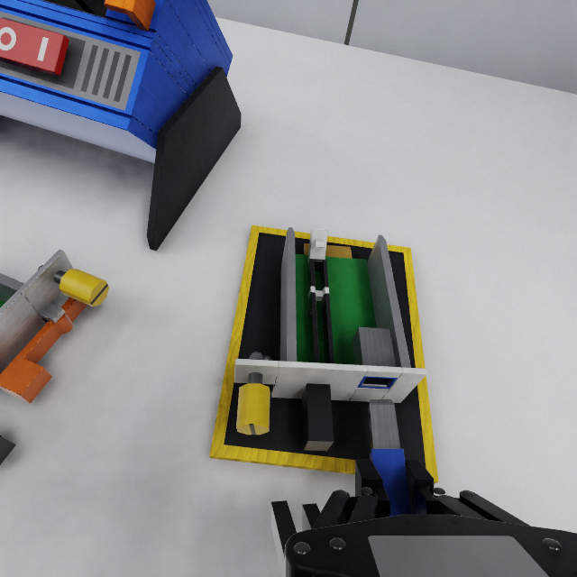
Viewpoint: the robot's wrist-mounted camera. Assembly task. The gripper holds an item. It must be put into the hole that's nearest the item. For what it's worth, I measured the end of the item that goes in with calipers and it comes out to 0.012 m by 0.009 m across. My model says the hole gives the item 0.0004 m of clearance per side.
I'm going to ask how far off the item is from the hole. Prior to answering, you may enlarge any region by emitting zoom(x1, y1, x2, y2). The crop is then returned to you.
zoom(270, 340, 440, 510)
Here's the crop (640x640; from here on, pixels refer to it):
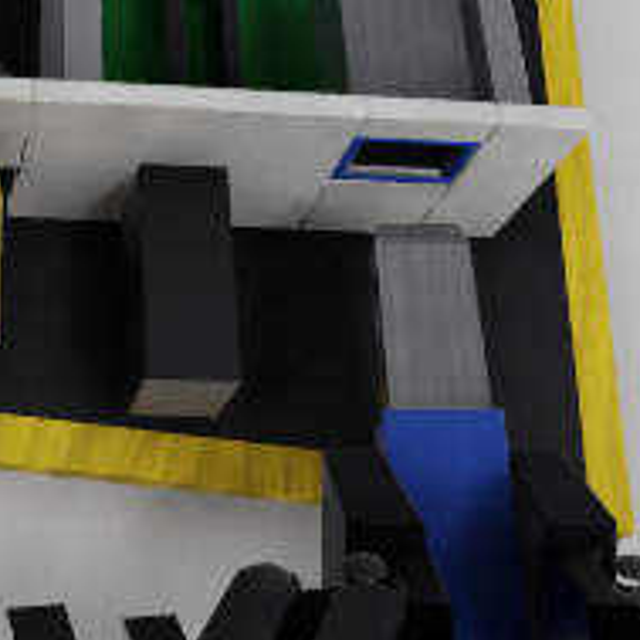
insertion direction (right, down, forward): [0.00, -0.80, 0.60]
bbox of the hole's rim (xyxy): [344, 143, 466, 180]
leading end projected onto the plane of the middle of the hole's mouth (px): (406, 163)
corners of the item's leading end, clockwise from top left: (374, 222), (462, 220), (456, 240), (371, 242)
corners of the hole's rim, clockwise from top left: (365, 143), (466, 147), (441, 180), (344, 175)
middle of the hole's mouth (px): (404, 162)
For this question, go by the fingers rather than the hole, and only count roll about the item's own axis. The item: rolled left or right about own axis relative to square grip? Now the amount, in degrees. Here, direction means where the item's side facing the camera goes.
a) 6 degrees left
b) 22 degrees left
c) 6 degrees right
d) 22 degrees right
a
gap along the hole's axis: 9.4 mm
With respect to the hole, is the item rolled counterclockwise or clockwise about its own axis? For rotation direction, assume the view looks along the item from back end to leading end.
counterclockwise
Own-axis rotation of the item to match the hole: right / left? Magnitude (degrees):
right, 13 degrees
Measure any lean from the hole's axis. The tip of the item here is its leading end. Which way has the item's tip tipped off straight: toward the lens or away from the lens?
Toward the lens, by 3°.
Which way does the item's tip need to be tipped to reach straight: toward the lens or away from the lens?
Away from the lens, by 3°.
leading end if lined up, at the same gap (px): (414, 230)
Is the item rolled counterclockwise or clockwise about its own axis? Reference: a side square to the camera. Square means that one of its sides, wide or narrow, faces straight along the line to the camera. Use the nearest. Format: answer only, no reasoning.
clockwise
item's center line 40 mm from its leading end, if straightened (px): (463, 572)
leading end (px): (415, 231)
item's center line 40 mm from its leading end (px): (455, 575)
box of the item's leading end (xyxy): [371, 220, 462, 242]
